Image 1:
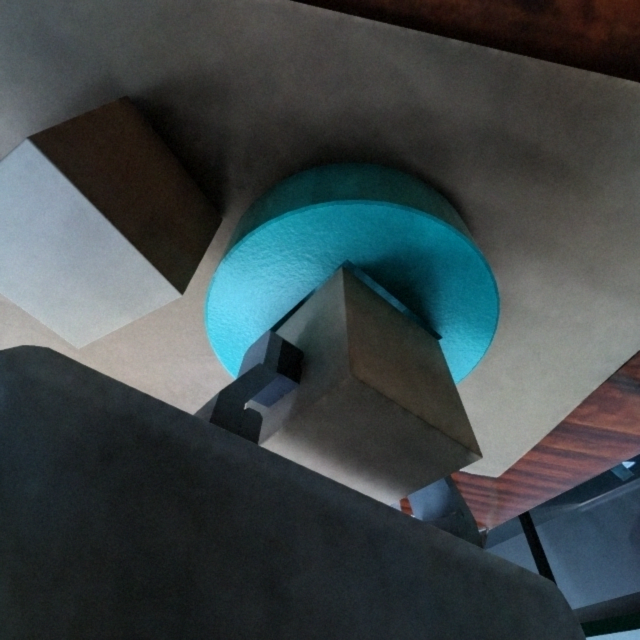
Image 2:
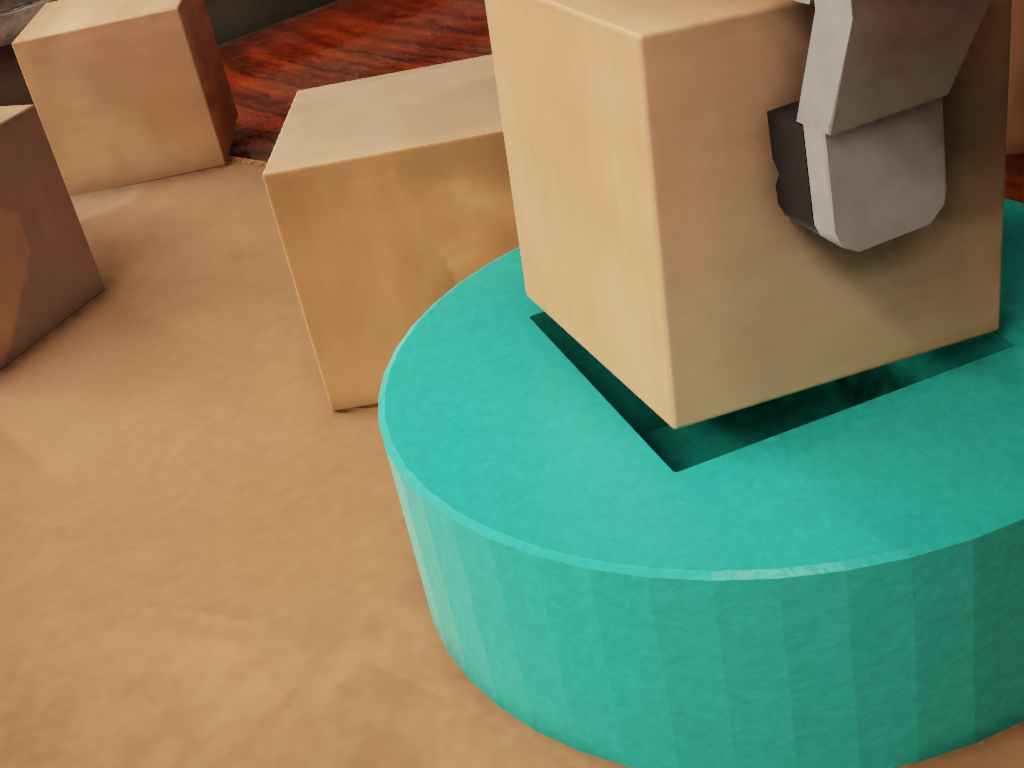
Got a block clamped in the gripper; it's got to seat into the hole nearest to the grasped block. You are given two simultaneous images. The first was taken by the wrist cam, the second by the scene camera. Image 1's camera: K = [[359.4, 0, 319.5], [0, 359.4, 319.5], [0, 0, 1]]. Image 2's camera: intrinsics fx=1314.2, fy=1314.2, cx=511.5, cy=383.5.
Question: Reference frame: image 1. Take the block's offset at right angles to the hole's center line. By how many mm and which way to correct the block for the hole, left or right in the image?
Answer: 1 mm right

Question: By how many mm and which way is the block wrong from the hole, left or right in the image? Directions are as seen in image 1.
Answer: 1 mm left

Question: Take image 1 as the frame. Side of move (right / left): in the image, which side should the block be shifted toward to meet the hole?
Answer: Right

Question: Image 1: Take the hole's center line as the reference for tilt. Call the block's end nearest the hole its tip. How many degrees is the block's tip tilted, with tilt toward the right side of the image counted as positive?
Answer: -1.9°

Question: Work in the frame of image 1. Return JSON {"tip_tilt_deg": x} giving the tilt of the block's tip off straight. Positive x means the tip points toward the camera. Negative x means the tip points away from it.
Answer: {"tip_tilt_deg": -4.0}

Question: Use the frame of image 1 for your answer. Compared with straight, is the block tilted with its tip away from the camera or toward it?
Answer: It's tilted with its tip away from the camera.
